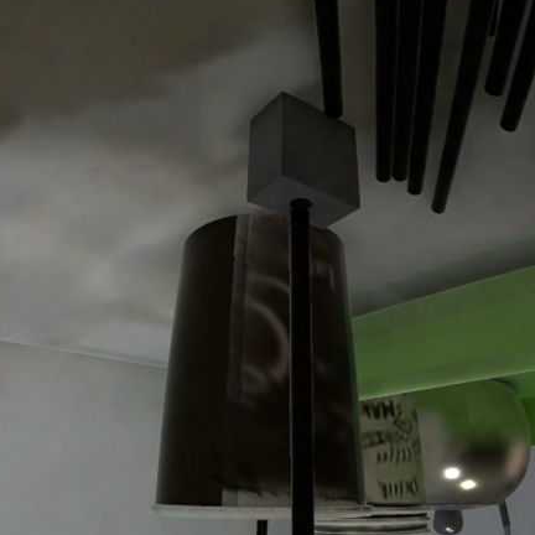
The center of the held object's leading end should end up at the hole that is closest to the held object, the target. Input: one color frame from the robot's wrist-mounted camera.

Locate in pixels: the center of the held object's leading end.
[299, 212]
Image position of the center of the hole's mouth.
[300, 204]
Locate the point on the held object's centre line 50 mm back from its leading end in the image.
[302, 449]
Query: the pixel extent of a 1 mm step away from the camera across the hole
2.5
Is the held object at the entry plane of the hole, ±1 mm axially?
yes
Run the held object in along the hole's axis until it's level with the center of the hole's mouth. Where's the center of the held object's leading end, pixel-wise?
[299, 210]
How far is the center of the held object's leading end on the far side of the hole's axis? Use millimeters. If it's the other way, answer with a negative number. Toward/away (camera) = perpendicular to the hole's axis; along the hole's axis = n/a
2.6
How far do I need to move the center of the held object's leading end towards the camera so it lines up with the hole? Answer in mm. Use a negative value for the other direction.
2.6
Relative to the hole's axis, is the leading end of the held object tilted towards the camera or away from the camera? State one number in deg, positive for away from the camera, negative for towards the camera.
1
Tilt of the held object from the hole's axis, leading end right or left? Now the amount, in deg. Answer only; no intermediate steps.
left, 1°
